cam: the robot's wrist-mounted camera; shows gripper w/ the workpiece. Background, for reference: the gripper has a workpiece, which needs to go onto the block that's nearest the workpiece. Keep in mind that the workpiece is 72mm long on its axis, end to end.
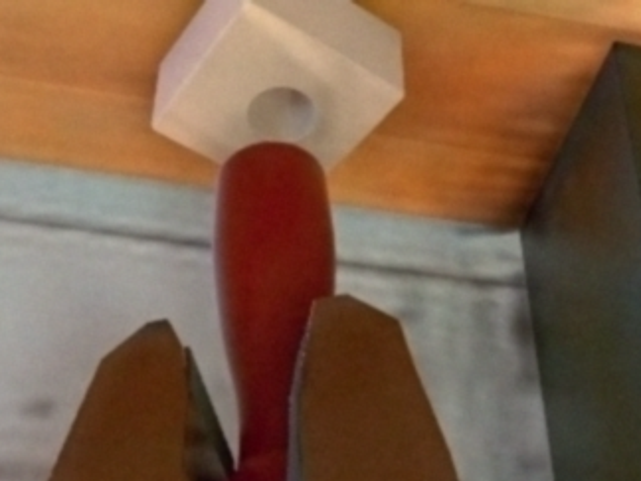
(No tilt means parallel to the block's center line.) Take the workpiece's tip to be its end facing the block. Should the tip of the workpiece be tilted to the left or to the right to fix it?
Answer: The tip should be tilted to the right.
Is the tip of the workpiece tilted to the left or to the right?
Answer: The tip is tilted to the left.
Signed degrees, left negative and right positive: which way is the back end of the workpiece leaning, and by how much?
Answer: +3°
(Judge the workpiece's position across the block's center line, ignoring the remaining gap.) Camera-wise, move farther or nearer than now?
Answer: Nearer
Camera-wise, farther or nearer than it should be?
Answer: Farther
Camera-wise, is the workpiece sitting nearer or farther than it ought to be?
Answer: farther
